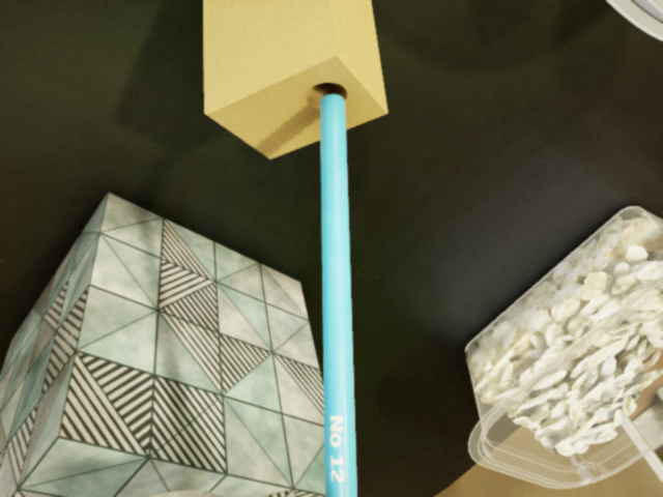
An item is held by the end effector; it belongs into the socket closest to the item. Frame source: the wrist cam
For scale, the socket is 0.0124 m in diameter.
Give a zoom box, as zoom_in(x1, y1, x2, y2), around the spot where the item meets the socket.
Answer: zoom_in(260, 30, 400, 170)
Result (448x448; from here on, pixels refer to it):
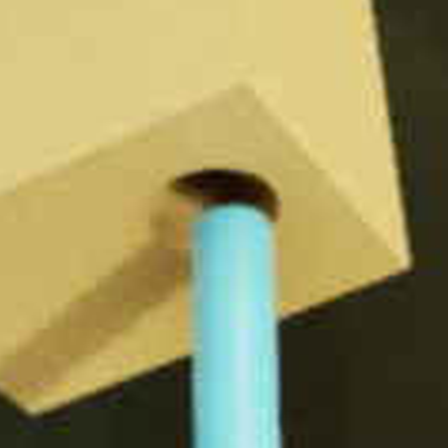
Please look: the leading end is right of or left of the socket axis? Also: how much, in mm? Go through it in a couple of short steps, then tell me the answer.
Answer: Leading end at (232, 223), socket at (211, 212)
Gap along the axis ≈ 1.4 mm
Pushed straight in, it lands at (230, 210)
Its miss has a component of 19.6 px right
Scale that way ≈ 11.06 px/mm
Offset = 19.6 / 11.06 = 1.8 mm
Answer: right, 1.8 mm
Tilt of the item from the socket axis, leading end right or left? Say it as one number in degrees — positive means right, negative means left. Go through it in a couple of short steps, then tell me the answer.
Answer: Leading end at (232, 223)
20 mm back along its center line: (236, 420)
If it were straight, that would be at (253, 416)
The difference has a component of 17.3 px left
At about 11.6 px/mm, that's 17.3 / 11.6 = 1.5 mm
Its rear end leans asin(1.5 / 20) = 4° that way, so its leading end points right
Answer: 4
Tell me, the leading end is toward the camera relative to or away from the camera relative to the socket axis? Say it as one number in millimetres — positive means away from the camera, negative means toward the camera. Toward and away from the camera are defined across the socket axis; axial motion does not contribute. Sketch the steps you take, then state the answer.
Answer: Leading end at (232, 223), socket at (211, 212)
Gap along the axis ≈ 1.4 mm
Pushed straight in, it lands at (230, 210)
Its miss has a component of 0.2 px toward the camera
Scale that way ≈ 6.77 px/mm
Offset = 0.2 / 6.77 = 0.0 mm
Answer: 0.0
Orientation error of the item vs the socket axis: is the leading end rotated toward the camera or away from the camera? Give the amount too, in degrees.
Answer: toward, 1°
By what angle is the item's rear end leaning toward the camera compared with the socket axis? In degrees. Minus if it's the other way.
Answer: -1
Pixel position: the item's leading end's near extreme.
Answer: (229, 198)
